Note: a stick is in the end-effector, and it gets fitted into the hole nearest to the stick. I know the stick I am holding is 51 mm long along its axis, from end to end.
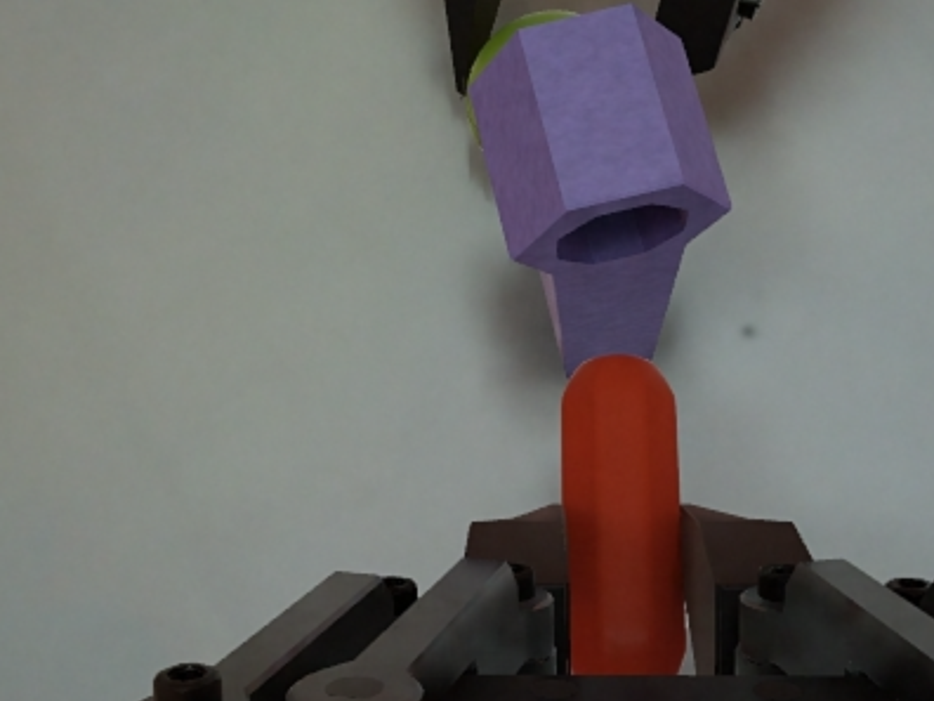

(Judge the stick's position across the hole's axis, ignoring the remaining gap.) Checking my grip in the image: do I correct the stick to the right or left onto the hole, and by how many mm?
Right, 6.2 mm
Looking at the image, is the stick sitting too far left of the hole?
Yes
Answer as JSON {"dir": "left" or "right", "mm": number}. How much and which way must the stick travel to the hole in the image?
{"dir": "right", "mm": 6.2}
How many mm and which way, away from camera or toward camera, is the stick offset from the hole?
12.8 mm away from the camera.
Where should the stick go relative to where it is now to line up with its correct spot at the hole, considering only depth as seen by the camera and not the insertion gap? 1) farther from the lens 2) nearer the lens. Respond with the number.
2
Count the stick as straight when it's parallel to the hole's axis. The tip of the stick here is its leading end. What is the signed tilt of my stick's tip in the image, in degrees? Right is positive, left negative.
12°
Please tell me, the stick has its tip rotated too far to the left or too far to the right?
Too far to the right.
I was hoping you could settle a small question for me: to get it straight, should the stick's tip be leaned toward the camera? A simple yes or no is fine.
Yes
